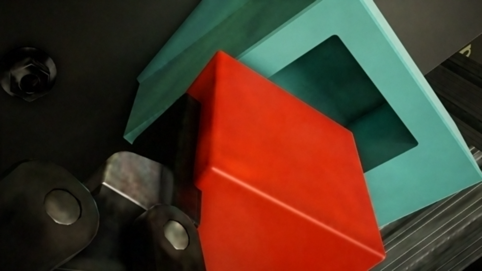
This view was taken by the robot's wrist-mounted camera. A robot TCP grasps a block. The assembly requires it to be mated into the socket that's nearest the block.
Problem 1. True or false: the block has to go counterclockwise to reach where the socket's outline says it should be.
False.
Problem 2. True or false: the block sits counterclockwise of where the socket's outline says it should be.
True.
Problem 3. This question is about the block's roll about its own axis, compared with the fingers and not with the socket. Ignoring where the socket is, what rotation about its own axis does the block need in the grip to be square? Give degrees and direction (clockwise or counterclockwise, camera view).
9° clockwise
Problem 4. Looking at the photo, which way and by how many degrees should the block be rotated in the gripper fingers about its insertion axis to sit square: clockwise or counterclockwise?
clockwise, 9°
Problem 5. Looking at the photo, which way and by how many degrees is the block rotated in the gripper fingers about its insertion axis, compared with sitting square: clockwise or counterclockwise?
counterclockwise, 9°
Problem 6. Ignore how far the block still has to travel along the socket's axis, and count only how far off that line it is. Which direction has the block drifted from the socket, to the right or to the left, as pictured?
It has drifted to the left.
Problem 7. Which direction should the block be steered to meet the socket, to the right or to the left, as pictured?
It should be steered to the right.
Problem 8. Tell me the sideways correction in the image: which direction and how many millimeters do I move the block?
Right, 21.0 mm
